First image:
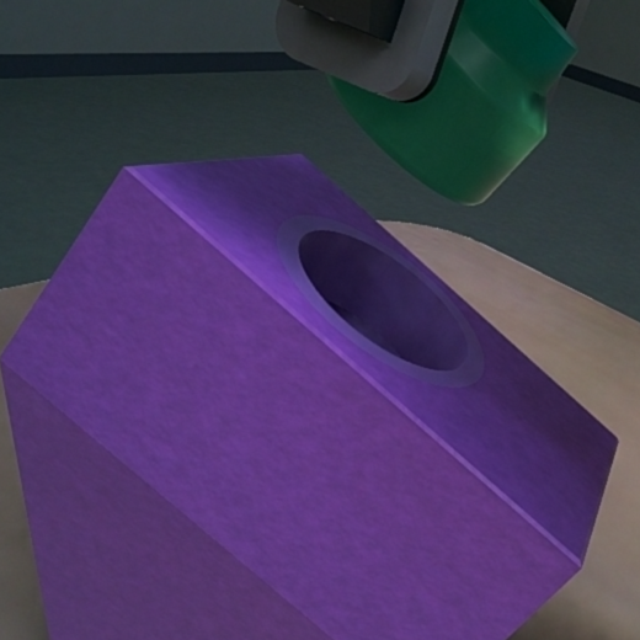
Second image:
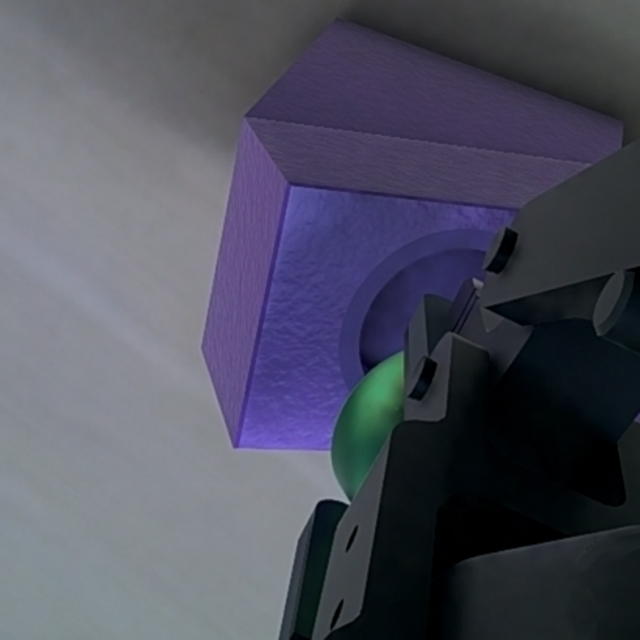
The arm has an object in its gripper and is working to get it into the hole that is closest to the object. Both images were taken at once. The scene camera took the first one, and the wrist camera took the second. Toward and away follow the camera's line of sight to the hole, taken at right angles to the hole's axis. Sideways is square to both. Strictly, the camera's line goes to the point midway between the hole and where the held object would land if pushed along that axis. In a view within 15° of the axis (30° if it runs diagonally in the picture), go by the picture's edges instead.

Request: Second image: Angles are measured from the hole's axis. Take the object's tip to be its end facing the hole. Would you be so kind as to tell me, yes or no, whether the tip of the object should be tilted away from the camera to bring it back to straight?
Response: Yes
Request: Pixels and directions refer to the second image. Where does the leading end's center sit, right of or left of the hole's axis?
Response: Left
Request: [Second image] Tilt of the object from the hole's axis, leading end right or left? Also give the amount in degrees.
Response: Left, 3°
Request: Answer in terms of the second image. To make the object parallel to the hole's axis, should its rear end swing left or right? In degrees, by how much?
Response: Left, 3°
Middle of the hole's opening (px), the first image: (388, 298)
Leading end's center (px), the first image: (406, 133)
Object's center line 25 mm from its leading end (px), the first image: (516, 13)
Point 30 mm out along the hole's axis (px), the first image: (496, 167)
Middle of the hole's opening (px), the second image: (448, 334)
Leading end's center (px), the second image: (421, 427)
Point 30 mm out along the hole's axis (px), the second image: (515, 420)
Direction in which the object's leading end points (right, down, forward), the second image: [-0.39, -0.37, 0.84]
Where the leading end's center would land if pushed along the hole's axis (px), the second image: (375, 353)
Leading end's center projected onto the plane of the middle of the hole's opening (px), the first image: (316, 250)
